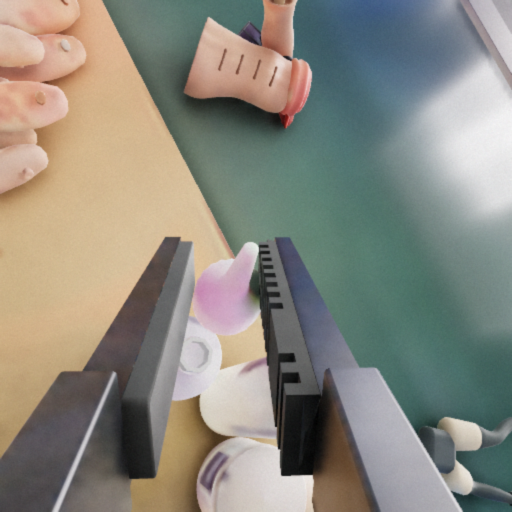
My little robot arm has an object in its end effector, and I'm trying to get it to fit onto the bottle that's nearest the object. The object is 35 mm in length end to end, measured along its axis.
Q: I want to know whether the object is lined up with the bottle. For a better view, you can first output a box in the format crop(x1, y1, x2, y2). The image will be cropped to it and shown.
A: crop(100, 190, 360, 450)
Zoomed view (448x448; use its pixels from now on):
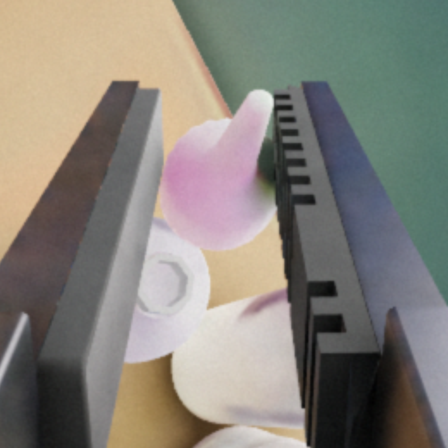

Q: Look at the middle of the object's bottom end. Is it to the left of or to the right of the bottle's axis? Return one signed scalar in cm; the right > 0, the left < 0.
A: -0.64

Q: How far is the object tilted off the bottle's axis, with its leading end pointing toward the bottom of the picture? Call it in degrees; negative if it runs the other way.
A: 6

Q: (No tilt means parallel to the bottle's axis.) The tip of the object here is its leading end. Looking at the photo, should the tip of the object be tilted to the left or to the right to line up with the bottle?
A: To the left.

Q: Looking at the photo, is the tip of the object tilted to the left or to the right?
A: To the right.

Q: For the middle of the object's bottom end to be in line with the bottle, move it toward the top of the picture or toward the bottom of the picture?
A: Down

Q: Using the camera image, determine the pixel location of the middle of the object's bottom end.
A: (215, 195)

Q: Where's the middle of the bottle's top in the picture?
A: (165, 283)

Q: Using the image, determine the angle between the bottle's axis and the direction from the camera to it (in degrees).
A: 15°

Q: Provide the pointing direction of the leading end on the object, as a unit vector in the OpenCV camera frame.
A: [-0.18, 0.38, 0.91]

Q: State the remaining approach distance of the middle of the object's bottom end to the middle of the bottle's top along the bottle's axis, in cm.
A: Unclear from nearly end-on: roughly 4.50 to 6.10 cm. A side view would settle it.

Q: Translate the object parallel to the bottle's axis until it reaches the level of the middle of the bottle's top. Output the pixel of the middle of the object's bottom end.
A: (137, 235)

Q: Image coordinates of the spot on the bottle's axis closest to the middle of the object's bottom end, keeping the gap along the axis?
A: (256, 264)
